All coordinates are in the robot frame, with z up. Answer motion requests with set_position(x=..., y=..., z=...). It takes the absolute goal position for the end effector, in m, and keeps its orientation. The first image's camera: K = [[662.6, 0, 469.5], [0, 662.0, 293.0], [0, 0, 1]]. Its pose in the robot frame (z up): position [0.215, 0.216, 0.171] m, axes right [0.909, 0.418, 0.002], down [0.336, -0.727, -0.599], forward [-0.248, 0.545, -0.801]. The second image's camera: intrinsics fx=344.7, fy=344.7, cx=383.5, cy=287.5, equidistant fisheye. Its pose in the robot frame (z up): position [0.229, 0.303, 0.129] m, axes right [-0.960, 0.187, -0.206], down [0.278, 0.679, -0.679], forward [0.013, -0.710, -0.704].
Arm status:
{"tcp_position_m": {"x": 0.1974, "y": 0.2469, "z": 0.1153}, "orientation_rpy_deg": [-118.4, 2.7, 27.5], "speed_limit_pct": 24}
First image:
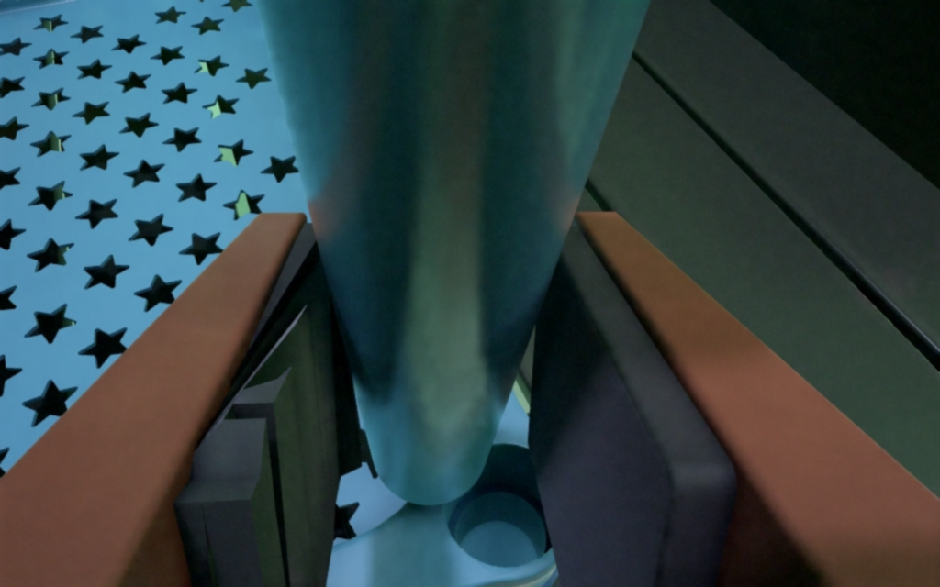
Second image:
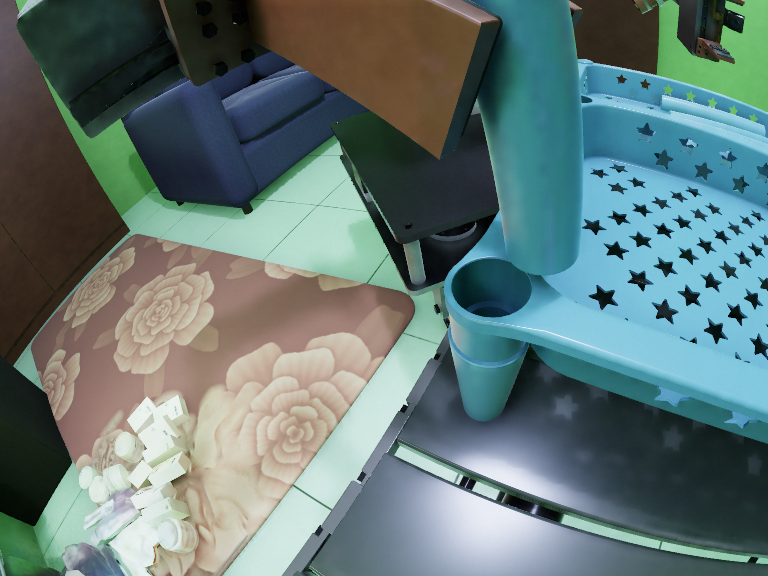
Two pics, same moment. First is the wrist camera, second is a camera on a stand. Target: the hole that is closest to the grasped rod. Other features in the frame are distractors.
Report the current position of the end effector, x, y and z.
{"x": 0.1974, "y": 0.2469, "z": 0.1153}
